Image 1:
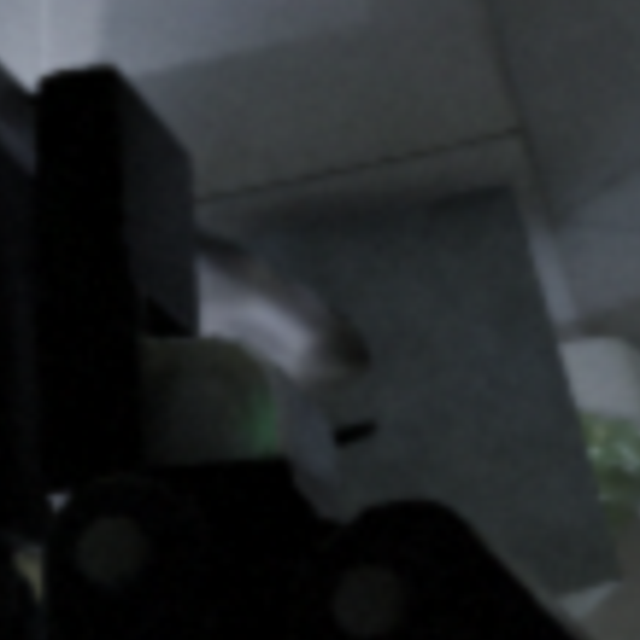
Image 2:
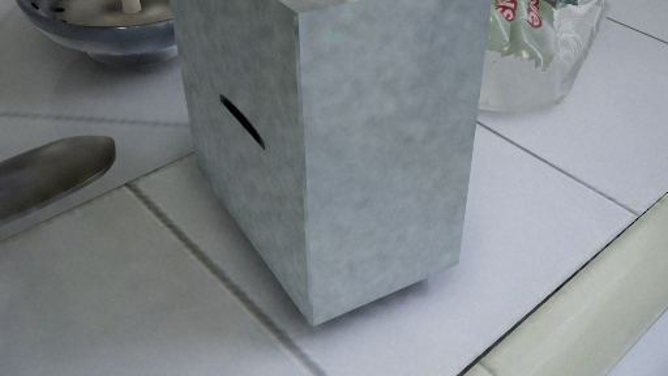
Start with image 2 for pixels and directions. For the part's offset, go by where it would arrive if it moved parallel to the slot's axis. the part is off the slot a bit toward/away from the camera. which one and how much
away, 4 mm
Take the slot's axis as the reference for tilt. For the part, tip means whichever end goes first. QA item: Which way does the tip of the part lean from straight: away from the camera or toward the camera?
The tip leans 12° away from the camera.
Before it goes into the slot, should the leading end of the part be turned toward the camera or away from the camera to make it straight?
toward
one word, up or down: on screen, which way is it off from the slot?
up
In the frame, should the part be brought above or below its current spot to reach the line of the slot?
Below
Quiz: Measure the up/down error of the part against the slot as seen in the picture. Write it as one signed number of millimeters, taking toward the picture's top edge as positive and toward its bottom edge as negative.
+3 mm
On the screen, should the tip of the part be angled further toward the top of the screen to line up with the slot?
No
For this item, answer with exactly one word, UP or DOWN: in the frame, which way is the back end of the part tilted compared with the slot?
DOWN
